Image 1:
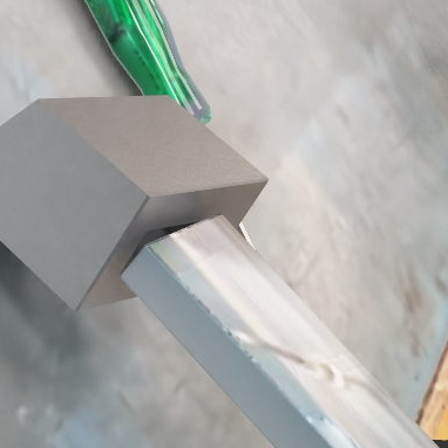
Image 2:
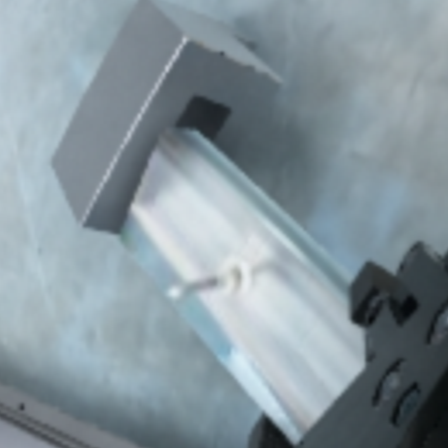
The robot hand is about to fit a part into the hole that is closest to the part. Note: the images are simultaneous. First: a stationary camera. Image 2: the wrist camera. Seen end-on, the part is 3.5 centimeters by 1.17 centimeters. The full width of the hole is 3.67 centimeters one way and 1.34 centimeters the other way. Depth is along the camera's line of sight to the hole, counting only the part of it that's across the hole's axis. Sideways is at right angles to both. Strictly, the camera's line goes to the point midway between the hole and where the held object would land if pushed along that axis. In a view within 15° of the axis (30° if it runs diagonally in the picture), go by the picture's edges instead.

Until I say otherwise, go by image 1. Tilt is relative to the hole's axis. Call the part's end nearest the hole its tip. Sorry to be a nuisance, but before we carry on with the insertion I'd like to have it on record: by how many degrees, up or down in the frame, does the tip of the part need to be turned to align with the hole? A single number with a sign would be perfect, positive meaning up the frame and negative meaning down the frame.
-5.8°
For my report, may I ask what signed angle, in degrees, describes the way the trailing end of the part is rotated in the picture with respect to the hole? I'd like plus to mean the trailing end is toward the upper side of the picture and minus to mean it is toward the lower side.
-5.8°
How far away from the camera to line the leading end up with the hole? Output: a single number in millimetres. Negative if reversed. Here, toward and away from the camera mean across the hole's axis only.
9
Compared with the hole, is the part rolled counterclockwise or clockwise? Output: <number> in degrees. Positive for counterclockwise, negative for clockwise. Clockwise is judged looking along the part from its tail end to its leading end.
5.6
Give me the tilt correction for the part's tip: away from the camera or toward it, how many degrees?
Away from the camera, 5.9°
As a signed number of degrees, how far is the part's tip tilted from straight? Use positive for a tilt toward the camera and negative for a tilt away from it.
+5.9°
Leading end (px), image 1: (170, 241)
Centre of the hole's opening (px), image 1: (173, 245)
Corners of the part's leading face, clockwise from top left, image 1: (143, 239), (221, 211), (194, 243), (115, 274)
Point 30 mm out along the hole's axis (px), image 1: (264, 326)
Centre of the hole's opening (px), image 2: (179, 158)
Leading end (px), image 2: (155, 184)
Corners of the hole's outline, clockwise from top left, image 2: (194, 93), (233, 109), (166, 217), (127, 207)
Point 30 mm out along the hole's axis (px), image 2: (223, 219)
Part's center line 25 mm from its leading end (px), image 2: (202, 234)
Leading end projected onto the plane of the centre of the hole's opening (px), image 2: (153, 180)
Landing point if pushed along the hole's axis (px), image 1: (163, 236)
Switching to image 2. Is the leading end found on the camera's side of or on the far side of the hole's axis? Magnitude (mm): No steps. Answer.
1 mm to the far side
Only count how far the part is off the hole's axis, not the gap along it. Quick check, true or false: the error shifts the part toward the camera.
False
